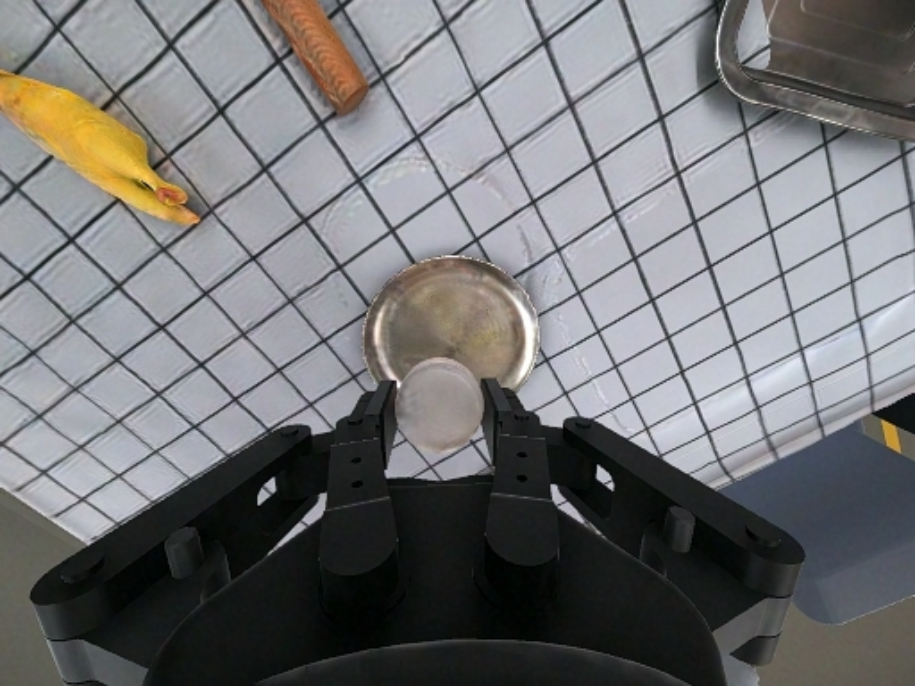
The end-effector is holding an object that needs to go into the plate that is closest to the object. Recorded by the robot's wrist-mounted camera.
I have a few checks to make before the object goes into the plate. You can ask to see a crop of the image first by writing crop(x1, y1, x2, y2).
crop(250, 110, 650, 510)
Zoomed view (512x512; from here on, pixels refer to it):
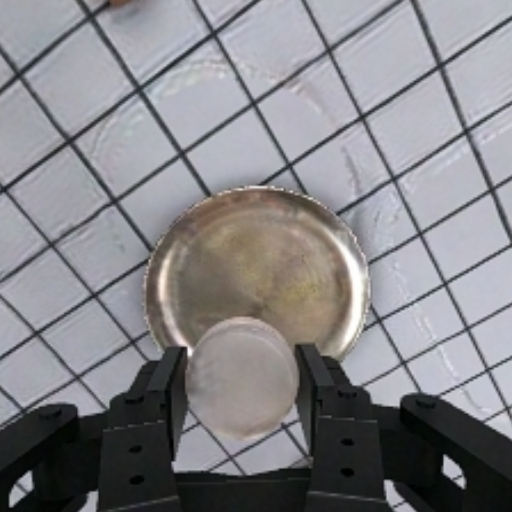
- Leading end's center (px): (242, 369)
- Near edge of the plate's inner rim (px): (255, 190)
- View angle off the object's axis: 15°
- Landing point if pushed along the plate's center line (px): (242, 276)
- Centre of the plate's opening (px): (259, 302)

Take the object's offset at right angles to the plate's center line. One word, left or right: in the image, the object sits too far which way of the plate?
left

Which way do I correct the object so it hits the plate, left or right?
right

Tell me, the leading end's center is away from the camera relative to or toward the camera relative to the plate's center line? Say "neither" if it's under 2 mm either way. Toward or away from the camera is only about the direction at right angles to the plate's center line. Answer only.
Toward

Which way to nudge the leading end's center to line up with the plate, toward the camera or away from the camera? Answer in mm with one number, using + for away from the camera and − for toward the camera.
17.2
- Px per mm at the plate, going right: 1.6
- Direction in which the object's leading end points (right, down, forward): [-0.05, -0.10, 0.99]
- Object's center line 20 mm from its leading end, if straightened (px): (242, 401)

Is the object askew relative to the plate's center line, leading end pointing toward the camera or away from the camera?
Away
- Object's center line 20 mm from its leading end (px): (242, 385)

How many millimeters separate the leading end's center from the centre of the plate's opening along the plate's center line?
Unclear from this far: about 82 to 110 mm. A closer look would help.
